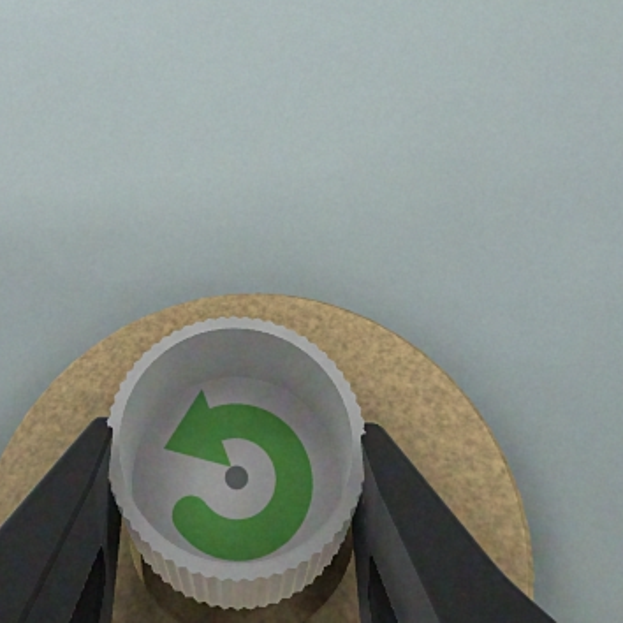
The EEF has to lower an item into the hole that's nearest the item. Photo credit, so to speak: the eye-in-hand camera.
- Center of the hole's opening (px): [240, 512]
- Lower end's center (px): [236, 482]
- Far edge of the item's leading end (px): [214, 376]
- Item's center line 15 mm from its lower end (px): [235, 440]
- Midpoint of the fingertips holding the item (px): [235, 457]
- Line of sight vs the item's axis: 17.8°
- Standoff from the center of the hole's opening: 8 mm
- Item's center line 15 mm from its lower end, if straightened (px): [223, 424]
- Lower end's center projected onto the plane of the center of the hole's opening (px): [242, 510]
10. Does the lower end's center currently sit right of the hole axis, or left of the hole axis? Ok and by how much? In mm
0 mm
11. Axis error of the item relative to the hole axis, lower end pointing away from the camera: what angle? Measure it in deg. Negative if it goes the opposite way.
9.2
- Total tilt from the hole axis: 9.8°
